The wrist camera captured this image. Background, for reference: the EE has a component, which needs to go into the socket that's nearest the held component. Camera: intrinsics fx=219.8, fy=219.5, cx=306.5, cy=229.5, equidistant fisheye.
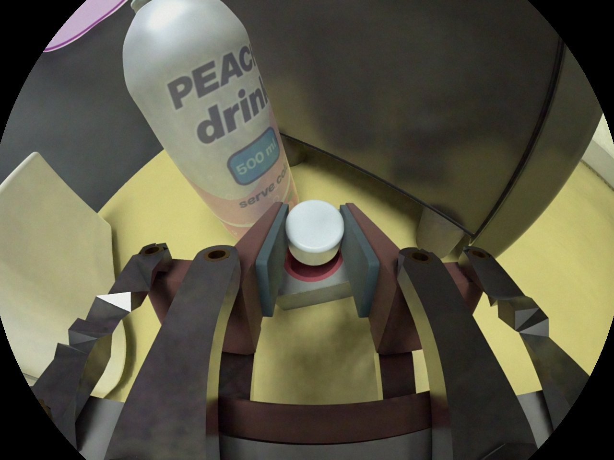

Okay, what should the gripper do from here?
Tilt the component's back end 7° left and 13° away from the camera, pivoting on its lower end. Move the component 2.6 mm left. Then slide it straight in.
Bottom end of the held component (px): (313, 240)
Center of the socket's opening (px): (312, 251)
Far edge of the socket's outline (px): (305, 230)
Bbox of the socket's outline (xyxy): [285, 228, 340, 277]
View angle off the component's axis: 21°
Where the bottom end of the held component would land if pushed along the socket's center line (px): (317, 251)
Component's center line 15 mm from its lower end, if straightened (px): (308, 223)
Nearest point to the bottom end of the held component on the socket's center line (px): (308, 240)
